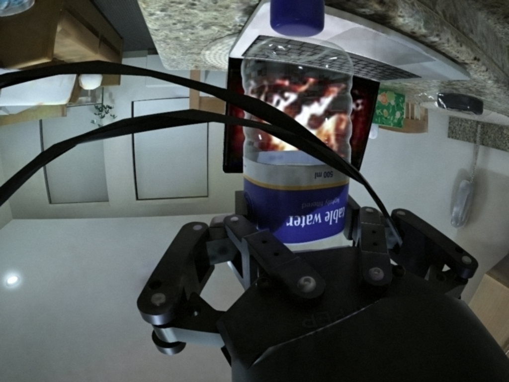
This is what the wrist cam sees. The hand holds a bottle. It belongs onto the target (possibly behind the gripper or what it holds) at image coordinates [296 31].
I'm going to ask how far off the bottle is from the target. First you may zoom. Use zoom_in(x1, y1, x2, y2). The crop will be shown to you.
zoom_in(170, 10, 390, 230)
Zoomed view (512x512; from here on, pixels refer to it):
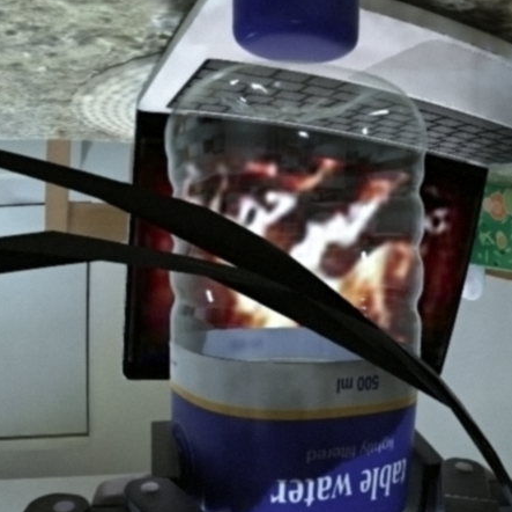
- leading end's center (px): (291, 89)
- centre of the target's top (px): (295, 49)
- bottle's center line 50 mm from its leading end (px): (293, 279)
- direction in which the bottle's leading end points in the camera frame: [-0.01, -0.96, -0.28]
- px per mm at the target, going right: 4.1
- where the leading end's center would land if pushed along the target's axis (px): (292, 60)
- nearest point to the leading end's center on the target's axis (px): (294, 79)
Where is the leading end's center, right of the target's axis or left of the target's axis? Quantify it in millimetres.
left, 0.6 mm
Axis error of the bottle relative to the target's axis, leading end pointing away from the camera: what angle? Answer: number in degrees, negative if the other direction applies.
0.6
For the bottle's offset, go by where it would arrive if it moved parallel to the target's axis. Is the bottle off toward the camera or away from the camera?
away from the camera
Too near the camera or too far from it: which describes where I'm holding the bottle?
Too far from it.
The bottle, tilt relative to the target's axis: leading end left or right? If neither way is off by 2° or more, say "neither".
left
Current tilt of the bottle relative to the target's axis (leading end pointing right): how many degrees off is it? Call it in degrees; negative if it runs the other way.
-3.4
